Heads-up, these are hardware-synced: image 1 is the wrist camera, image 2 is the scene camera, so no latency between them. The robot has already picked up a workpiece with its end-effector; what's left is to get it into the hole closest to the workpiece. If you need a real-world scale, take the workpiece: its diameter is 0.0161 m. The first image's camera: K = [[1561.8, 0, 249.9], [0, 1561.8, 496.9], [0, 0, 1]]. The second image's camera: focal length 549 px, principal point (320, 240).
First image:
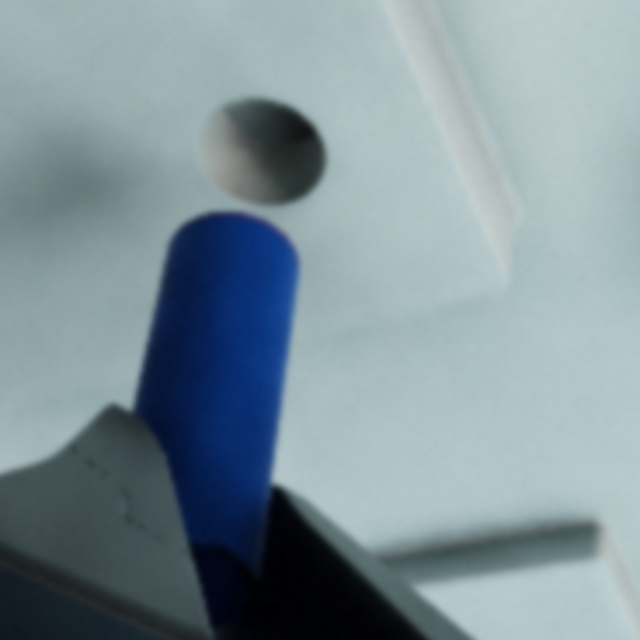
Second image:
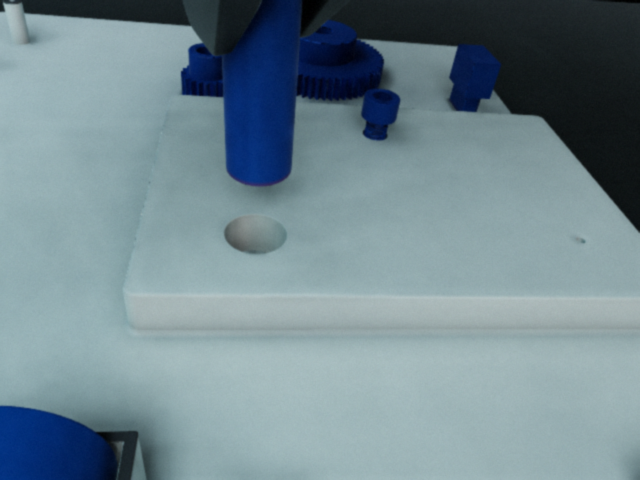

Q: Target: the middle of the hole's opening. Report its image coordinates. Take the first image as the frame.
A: (260, 154)
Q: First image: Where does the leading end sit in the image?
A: (233, 261)
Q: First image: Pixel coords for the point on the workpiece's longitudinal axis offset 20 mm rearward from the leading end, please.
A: (212, 379)
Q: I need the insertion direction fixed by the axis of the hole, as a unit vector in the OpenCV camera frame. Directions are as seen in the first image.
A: [0.17, -0.75, 0.64]
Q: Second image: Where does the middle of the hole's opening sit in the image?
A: (255, 232)
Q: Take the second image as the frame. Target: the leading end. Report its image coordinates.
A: (259, 167)
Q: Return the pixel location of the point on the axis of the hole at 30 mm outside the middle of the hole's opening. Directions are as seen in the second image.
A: (260, 135)
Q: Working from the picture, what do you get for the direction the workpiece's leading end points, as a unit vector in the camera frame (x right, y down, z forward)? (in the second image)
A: [-0.09, 0.73, 0.68]
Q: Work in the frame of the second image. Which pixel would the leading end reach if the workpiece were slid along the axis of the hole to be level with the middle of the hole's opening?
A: (256, 233)
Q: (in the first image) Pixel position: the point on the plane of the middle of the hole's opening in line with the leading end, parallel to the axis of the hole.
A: (263, 153)
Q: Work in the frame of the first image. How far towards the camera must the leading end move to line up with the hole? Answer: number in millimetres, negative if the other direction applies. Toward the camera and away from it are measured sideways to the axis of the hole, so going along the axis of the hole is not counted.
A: -0.3
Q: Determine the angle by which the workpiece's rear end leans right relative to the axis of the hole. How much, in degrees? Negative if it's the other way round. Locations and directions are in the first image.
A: 4
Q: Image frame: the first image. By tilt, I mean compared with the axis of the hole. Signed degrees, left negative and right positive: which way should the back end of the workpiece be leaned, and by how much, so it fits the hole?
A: -4°
